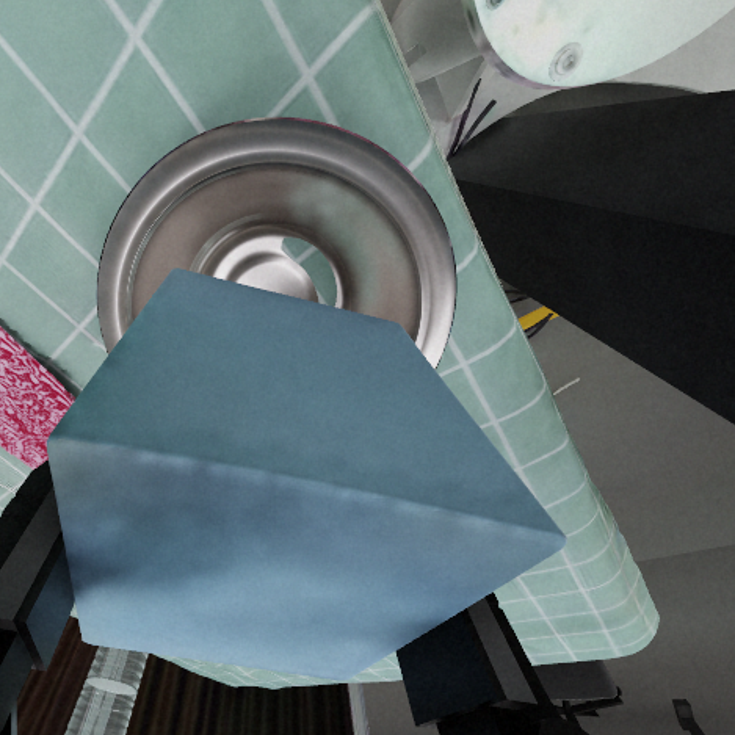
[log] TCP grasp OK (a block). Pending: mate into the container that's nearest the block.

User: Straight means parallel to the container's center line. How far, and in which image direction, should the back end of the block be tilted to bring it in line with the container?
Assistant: 3° to the left

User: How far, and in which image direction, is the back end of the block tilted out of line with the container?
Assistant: 3° to the right

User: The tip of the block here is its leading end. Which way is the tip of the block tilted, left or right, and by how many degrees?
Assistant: Left, 3 degrees

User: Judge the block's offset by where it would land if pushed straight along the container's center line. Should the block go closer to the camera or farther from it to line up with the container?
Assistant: Closer

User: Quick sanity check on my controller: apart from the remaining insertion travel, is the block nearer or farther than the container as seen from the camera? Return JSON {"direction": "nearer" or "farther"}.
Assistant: {"direction": "farther"}

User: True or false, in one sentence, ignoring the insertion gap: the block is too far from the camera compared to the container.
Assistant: True, it is too far from the camera.
